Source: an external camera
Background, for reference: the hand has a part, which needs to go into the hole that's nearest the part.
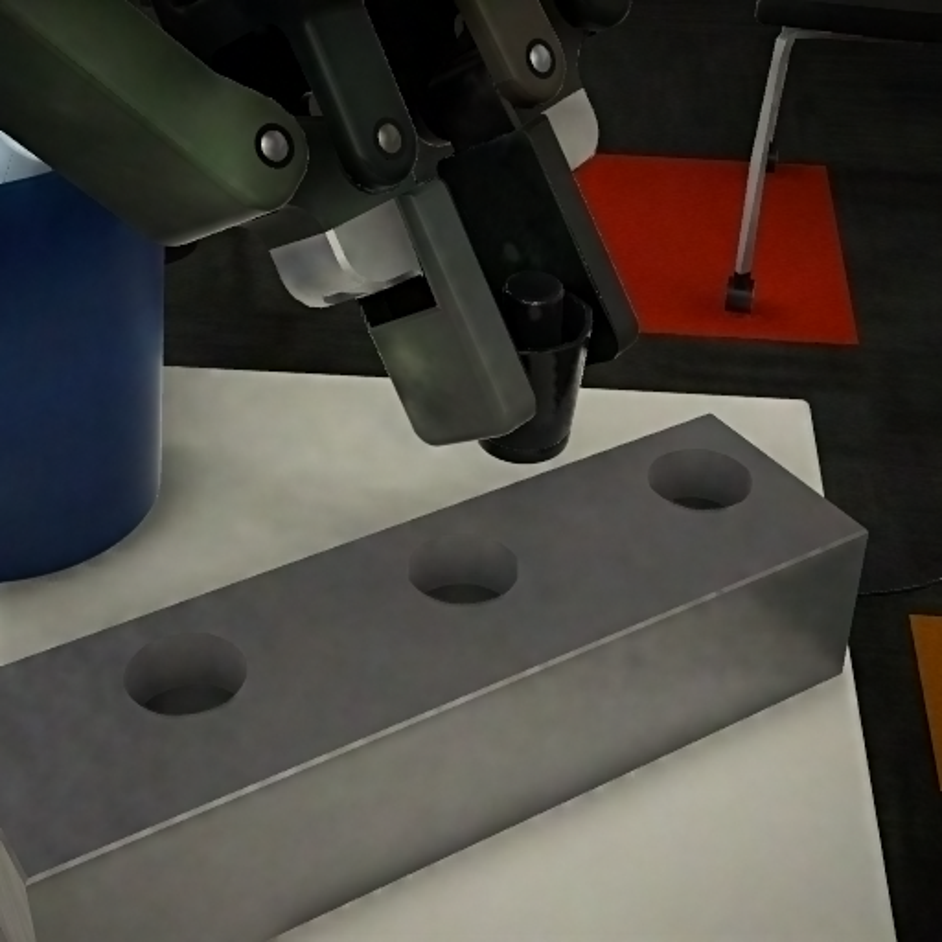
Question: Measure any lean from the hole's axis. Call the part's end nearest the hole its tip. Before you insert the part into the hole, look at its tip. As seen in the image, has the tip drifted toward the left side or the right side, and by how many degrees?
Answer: The left side, 1.7 degrees
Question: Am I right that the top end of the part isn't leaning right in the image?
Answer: No
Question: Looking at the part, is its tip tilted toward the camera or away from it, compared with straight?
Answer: away
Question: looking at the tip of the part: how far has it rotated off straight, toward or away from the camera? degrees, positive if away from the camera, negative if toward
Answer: +5.0°
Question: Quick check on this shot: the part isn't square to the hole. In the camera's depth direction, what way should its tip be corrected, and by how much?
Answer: Toward the camera, 5.0°
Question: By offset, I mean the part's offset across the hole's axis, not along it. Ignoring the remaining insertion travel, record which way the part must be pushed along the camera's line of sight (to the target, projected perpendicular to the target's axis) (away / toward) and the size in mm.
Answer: Toward, 10 mm
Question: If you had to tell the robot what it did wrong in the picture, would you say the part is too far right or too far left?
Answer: I'd say it's too far right.
